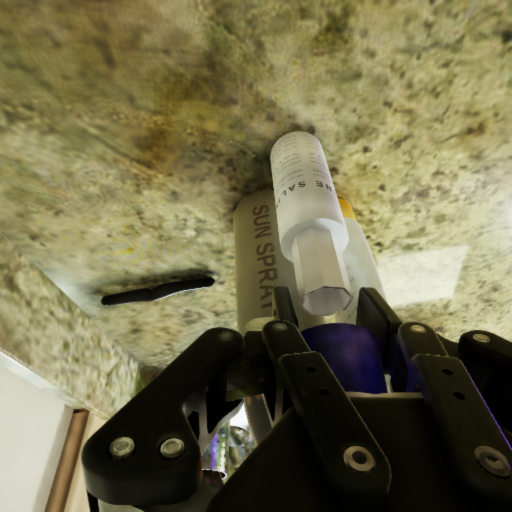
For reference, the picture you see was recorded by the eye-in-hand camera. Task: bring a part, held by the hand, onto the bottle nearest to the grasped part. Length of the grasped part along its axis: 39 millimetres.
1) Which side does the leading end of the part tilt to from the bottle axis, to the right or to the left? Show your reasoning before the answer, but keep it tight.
Leading end at (332, 344)
10 mm back along its center line: (335, 367)
If it were straight, that would be at (337, 367)
The difference has a component of 1.5 px to the left
At about 2.59 px/mm, that's 1.5 / 2.59 = 0.6 mm
Its rear end leans asin(0.6 / 10) = 3° that way, so its leading end points to the right
=> right
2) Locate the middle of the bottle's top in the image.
(326, 301)
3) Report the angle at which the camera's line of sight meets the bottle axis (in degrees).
56 degrees
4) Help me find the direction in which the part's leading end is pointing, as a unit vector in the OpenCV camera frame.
[0.01, -0.75, 0.66]
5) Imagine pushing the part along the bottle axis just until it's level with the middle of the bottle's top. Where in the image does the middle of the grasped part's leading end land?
(323, 302)
